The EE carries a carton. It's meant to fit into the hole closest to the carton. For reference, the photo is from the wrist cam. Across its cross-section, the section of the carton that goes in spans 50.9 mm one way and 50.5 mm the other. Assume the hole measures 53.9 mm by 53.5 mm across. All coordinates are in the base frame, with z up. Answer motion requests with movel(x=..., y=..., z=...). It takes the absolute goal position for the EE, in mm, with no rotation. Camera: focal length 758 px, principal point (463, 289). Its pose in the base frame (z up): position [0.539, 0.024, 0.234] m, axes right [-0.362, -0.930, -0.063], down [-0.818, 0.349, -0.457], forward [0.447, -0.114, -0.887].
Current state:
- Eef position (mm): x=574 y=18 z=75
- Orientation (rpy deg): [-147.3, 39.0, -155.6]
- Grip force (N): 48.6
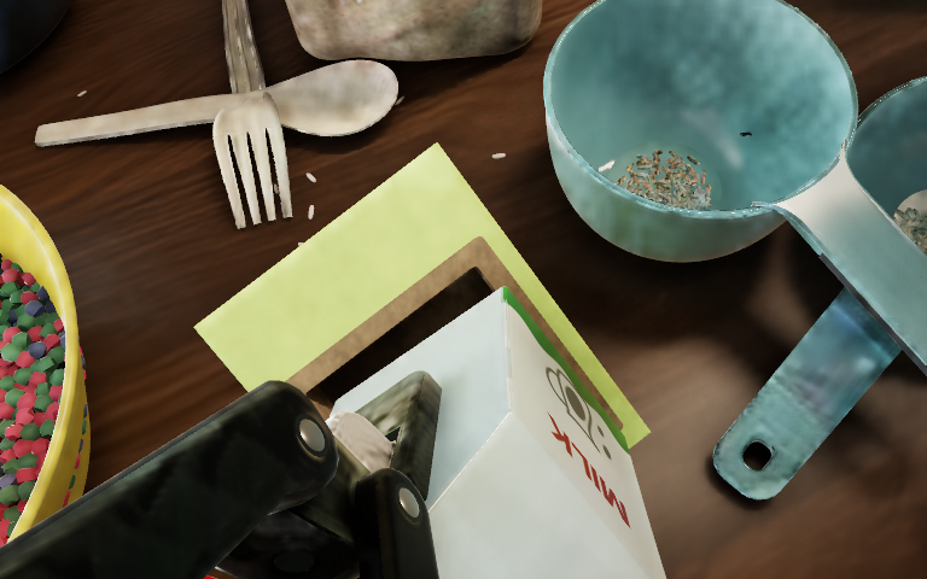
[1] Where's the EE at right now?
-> x=574 y=18 z=75
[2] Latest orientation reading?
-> [-147.3, 39.0, -155.6]
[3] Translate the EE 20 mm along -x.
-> movel(x=554, y=18, z=75)
